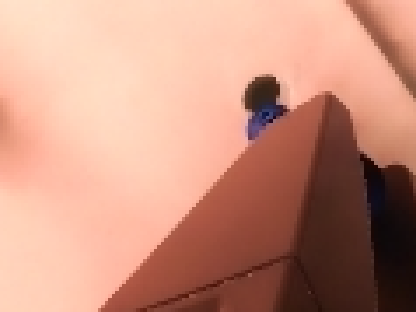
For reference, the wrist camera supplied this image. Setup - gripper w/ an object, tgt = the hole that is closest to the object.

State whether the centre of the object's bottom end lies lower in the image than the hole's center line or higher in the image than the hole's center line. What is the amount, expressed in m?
0.0025 m lower
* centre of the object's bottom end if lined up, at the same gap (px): x=280, y=110
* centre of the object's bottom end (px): x=270, y=125
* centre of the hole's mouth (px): x=267, y=99
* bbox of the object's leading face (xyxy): [246, 101, 293, 149]
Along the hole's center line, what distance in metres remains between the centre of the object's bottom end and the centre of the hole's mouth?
Hard to tell when looking along the axis: probably 0.0040 to 0.0170 m. A side view would help.
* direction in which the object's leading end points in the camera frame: [-0.29, -0.21, 0.93]
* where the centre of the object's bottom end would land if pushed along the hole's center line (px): x=259, y=113
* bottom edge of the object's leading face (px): x=268, y=149
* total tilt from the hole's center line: 14°
